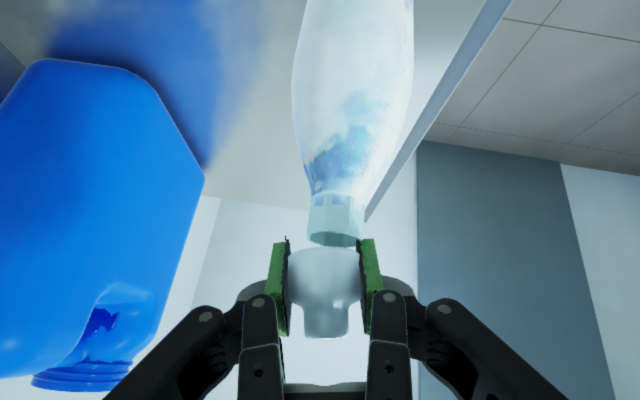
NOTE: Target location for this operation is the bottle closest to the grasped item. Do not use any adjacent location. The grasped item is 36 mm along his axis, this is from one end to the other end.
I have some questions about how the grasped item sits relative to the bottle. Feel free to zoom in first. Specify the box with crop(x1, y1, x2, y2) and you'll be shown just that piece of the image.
crop(210, 210, 380, 380)
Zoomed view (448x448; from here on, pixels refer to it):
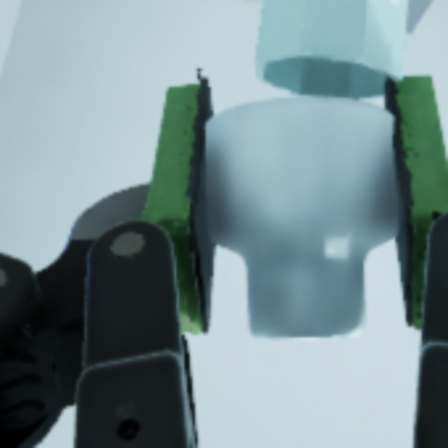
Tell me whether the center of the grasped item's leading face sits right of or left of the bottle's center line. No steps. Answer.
left
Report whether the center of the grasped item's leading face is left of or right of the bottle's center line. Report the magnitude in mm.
left, 4.0 mm
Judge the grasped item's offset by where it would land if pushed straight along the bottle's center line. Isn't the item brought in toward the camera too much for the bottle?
Yes
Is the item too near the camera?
Yes
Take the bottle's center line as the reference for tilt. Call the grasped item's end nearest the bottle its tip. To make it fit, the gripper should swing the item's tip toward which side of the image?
Right
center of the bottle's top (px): (326, 79)
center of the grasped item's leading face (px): (300, 120)
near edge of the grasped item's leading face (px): (302, 93)
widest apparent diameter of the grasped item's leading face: 190 px
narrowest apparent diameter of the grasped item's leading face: 50 px
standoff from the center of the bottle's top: 9.3 mm
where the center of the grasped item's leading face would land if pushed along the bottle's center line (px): (306, 72)
